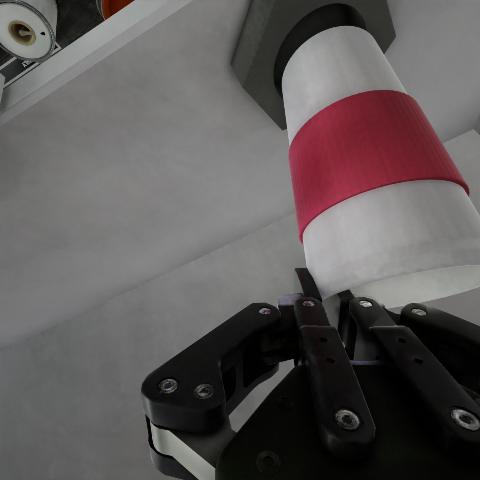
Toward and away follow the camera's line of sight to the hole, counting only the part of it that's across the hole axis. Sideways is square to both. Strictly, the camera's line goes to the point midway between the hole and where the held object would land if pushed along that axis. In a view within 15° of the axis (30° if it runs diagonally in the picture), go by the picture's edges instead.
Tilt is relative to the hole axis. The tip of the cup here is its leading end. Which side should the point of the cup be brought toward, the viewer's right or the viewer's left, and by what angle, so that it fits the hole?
The viewer's left, 12°
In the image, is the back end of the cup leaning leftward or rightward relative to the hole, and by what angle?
Leftward, 12°
